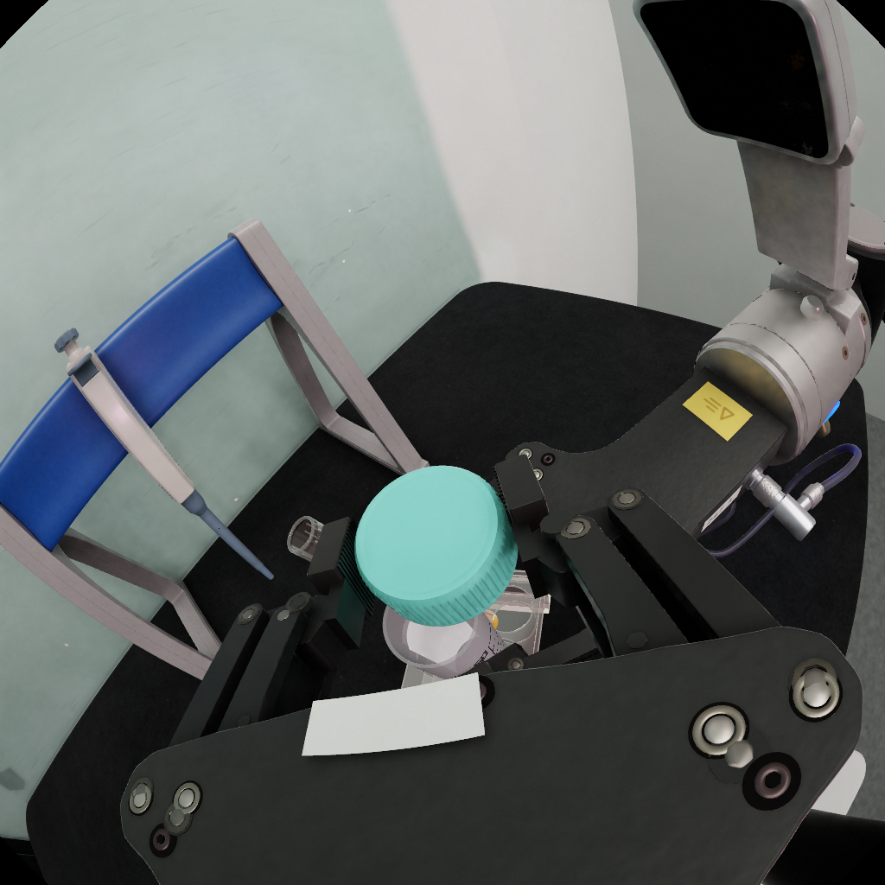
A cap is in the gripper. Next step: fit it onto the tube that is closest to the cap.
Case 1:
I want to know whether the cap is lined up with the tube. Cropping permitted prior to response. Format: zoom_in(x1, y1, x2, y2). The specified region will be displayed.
zoom_in(300, 440, 630, 770)
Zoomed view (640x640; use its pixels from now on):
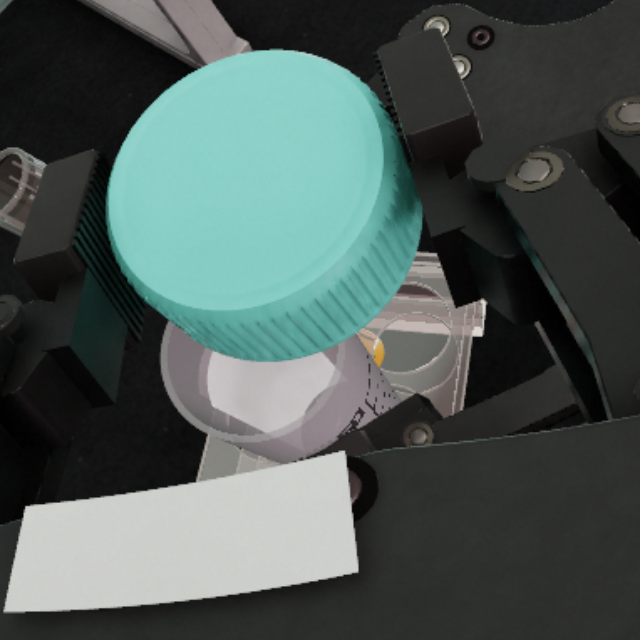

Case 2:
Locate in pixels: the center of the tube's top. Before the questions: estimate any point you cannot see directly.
(249, 348)

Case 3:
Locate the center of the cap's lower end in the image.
(279, 223)

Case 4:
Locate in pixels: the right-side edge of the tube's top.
(346, 341)

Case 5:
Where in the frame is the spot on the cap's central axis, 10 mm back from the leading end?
(250, 186)

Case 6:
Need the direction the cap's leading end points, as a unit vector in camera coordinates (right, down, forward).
[0.31, 0.62, 0.72]

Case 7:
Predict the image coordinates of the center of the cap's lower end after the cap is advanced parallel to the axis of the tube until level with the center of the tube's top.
(323, 290)

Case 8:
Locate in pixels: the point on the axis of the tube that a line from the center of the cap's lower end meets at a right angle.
(187, 294)

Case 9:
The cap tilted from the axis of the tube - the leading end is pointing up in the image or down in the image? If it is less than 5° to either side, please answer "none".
none

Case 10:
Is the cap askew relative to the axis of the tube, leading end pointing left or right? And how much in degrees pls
right, 2.9°

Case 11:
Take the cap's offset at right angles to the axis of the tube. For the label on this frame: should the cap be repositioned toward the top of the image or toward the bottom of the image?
Bottom
